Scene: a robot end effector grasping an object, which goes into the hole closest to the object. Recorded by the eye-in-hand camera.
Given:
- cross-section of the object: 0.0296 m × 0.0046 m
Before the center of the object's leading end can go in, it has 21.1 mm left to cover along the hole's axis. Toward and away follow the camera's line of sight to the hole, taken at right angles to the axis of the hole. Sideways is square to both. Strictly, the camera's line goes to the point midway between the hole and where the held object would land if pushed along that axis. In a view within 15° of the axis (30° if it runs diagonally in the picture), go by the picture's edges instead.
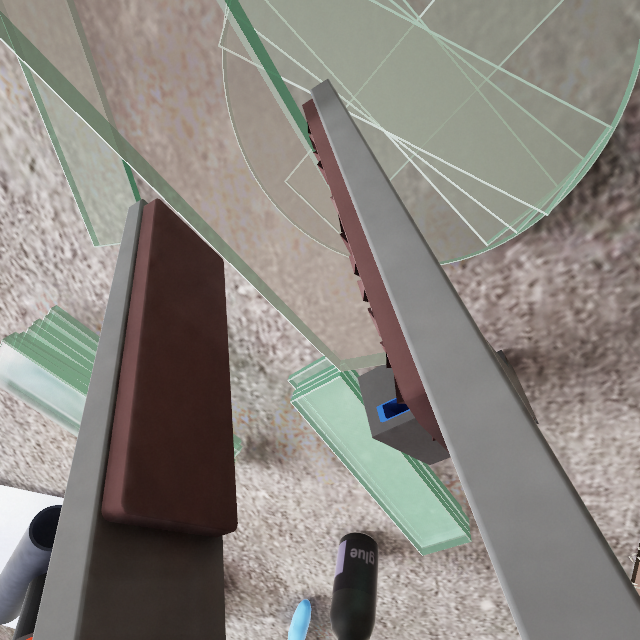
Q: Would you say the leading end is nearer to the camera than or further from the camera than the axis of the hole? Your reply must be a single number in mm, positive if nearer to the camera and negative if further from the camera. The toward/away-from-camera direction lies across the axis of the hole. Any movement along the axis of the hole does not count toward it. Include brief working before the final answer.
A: Leading end at (383, 358), hole at (422, 394)
Gap along the axis ≈ 21.1 mm
Pushed straight in, it lands at (413, 381)
Its miss has a component of 15.0 px further from the camera
Scale that way ≈ 2.62 px/mm
Offset = 15.0 / 2.62 = 5.7 mm
So: -5.7
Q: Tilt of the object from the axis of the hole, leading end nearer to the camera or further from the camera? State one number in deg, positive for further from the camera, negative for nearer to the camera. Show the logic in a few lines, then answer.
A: Leading end at (383, 358)
50 mm back along its center line: (306, 260)
If it were straight, that would be at (276, 277)
The difference has a component of 11.7 px nearer to the camera
At about 2.59 px/mm, that's 11.7 / 2.59 = 4.5 mm
Its rear end leans asin(4.5 / 50) = 5° that way, so its leading end points further from the camera
So: 5
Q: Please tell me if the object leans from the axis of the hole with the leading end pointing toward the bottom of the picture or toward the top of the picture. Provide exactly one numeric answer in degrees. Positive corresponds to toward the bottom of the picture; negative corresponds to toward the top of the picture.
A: 8
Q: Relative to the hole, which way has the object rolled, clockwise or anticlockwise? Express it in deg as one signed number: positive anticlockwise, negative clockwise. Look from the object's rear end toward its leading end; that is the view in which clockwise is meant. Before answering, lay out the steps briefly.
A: Across its leading end, its midline runs from (340, 366) to (431, 350)
Matched to the hole, that would run from (341, 376) to (428, 340)
So it's rolled about 14° clockwise
So: -14
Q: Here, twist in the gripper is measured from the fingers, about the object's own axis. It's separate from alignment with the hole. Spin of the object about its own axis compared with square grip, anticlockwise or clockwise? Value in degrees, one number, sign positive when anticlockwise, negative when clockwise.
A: -15
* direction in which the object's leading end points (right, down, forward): [0.46, 0.50, 0.73]
